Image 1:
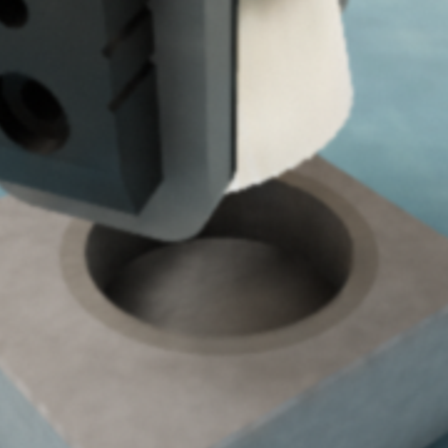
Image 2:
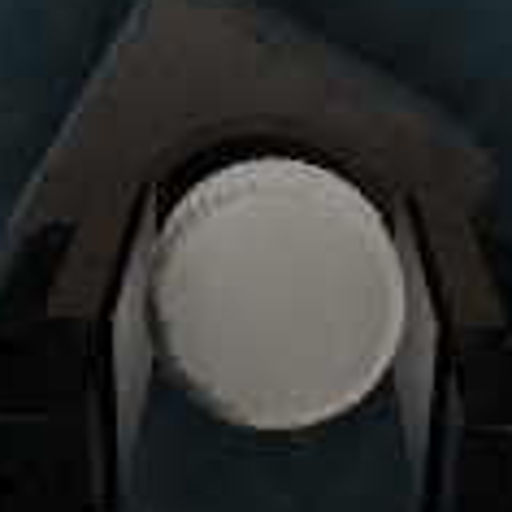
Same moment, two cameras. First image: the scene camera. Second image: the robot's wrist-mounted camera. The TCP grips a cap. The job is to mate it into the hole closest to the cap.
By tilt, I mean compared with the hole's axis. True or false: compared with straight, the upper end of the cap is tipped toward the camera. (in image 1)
False
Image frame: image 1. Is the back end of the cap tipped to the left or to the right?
left
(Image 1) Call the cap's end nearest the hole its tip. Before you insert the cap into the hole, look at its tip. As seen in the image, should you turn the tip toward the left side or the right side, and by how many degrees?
The left side, 13 degrees
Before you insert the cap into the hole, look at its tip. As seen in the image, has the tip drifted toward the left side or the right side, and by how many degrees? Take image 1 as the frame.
The right side, 13 degrees
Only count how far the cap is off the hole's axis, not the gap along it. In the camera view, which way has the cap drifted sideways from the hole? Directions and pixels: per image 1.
To the left
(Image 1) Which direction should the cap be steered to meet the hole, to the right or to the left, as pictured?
It should be steered to the right.
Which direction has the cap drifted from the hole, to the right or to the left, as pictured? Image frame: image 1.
It has drifted to the left.
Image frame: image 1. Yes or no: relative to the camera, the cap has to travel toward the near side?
Yes
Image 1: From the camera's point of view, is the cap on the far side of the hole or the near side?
The far side
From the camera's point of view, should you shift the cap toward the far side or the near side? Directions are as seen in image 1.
The near side
